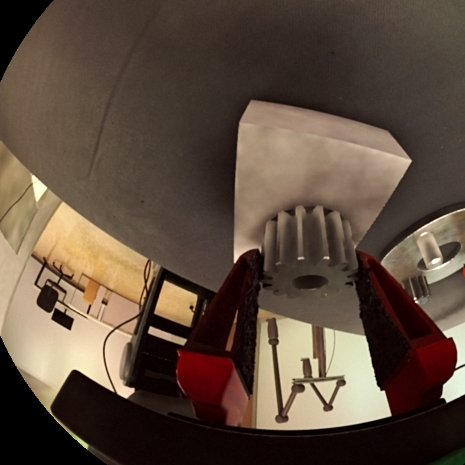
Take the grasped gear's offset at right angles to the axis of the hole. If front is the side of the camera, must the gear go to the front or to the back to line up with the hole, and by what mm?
To the back, 4.5 mm.

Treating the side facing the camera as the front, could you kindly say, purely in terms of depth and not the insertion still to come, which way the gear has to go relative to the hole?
Toward the back
